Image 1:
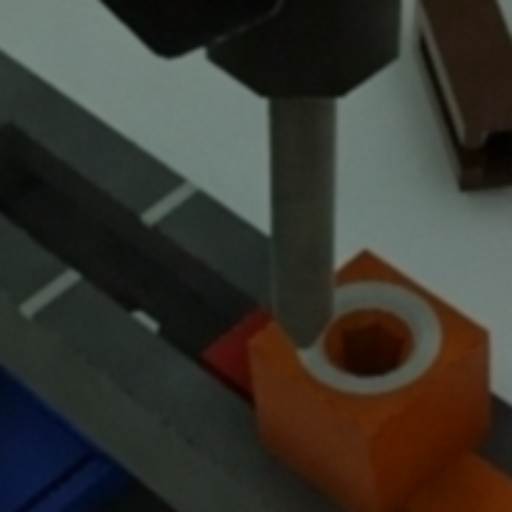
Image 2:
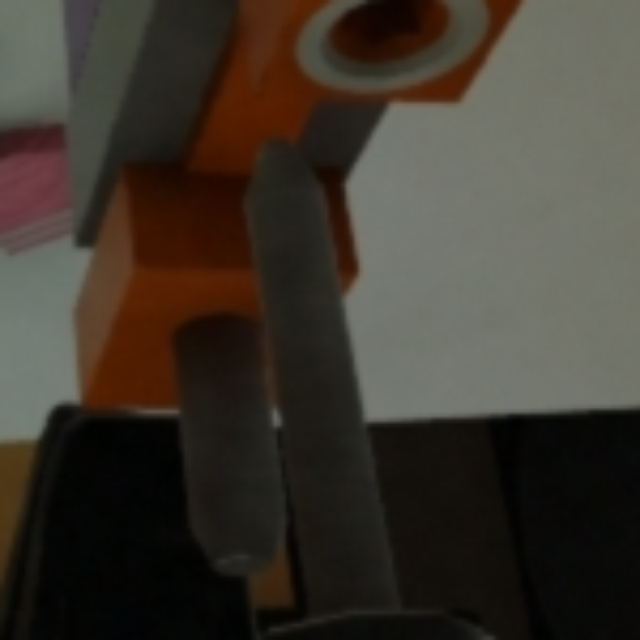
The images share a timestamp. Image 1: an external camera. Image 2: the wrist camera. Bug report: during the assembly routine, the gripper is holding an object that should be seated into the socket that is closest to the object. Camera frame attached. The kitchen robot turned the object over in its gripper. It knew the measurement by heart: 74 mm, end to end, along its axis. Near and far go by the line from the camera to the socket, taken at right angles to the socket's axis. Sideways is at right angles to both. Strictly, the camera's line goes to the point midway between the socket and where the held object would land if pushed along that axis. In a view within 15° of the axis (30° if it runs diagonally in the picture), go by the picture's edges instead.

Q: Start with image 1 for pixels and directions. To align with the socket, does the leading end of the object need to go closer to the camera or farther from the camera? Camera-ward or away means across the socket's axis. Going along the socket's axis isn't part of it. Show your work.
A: Image 1: leading end at [303, 343], socket at [367, 336]
Image 2: leading end at [274, 141], socket at [391, 37]
Let g be the gap along the axis, d the offset away from image 1's camera, and s the offset to the right in image 1
s ≈ -6.5 mm
In image 1 it looks -0.2 mm out along the axis: 0.65 g + 0.76 d + 0.02 s = -0.2
In image 2 it looks 6.0 mm out along the axis: 0.81 g - 0.23 d + 0.54 s = 6.0
Solving: g = 9.4 mm, d = -8.2 mm
=> farther
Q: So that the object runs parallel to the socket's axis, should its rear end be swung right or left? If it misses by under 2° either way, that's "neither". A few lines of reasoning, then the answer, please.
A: Leading end at [303, 343]
30 mm back along its center line: [302, 124]
If it were straight, that would be at [280, 122]
The difference has a component of 22.0 px right
At about 11.45 px/mm, that's 22.0 / 11.45 = 1.9 mm
Its rear end leans asin(1.9 / 30) = 4° that way, so its leading end points left
=> left
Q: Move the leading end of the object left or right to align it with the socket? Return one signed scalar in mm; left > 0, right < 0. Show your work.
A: Leading end at [303, 343], socket at [367, 336]
Gap along the axis ≈ 9.4 mm
Pushed straight in, it lands at [309, 402]
Its miss has a component of 63.5 px left
Scale that way ≈ 9.8 px/mm
Offset = 63.5 / 9.8 = 6.5 mm
=> -6.5
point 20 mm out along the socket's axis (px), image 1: [358, 202]
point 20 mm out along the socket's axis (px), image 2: [432, 248]
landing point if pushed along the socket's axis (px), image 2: [260, 46]
